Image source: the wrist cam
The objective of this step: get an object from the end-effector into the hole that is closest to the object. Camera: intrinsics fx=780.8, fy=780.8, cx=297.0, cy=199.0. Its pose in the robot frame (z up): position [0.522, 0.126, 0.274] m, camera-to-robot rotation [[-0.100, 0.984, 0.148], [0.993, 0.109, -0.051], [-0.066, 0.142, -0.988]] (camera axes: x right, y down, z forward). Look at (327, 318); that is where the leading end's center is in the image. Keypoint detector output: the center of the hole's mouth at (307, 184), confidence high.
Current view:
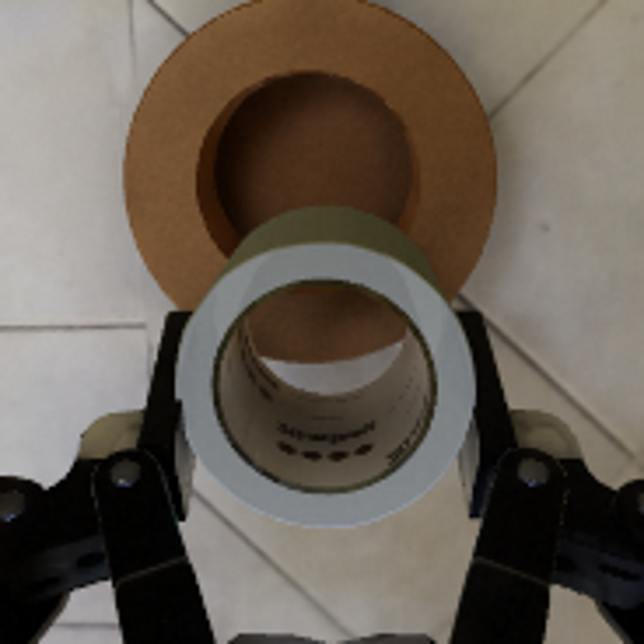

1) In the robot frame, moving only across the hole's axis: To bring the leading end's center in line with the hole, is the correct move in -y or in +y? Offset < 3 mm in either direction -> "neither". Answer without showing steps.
-y
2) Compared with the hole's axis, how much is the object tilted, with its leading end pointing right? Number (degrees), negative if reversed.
-1
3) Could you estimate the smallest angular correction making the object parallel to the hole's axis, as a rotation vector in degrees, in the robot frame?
[1, 1, 0]
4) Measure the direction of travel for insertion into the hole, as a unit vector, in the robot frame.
[0.00, 0.00, -1.00]
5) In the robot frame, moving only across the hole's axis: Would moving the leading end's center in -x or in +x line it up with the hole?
-x
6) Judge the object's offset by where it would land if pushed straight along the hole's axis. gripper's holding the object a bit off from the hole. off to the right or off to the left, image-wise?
to the right
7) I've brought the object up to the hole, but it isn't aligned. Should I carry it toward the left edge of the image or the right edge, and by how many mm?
The left edge, 6 mm
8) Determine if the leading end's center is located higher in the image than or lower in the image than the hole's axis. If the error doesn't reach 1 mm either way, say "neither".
lower
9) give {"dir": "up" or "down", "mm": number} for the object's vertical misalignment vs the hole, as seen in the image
{"dir": "down", "mm": 32}
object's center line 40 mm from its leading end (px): (324, 374)
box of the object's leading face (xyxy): [213, 205, 443, 426]
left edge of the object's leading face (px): (213, 316)
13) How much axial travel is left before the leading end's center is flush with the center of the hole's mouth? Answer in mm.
Can't tell exactly from nearly end-on: about 0 to 18 mm. A side view would help.
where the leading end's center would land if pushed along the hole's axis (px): (328, 304)
